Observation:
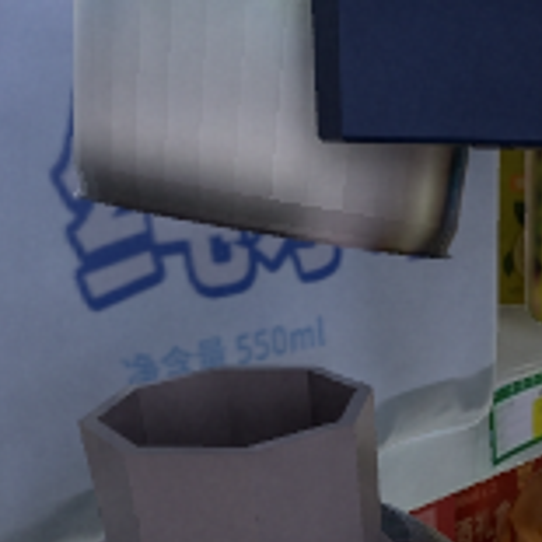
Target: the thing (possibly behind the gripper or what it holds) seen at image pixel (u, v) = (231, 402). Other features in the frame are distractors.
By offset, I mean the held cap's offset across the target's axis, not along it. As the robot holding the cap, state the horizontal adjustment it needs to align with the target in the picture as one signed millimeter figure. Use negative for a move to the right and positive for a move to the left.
+5.5 mm
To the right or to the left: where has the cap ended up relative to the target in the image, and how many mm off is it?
To the right, 5.5 mm
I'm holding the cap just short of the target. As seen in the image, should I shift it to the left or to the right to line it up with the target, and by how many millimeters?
To the left, 5.5 mm
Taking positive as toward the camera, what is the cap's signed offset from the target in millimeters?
-2.0 mm
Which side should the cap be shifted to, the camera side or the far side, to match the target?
The camera side, 2.0 mm.
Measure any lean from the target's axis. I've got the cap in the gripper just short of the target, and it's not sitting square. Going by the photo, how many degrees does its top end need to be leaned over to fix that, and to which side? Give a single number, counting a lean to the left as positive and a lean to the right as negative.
12°
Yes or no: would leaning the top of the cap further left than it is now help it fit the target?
yes
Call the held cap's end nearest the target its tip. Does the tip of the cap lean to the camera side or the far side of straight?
It leans to the camera side, by 4°.
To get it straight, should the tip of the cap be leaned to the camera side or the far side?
Lean it 4° to the far side.
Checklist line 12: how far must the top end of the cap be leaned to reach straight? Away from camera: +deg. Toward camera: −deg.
-4°
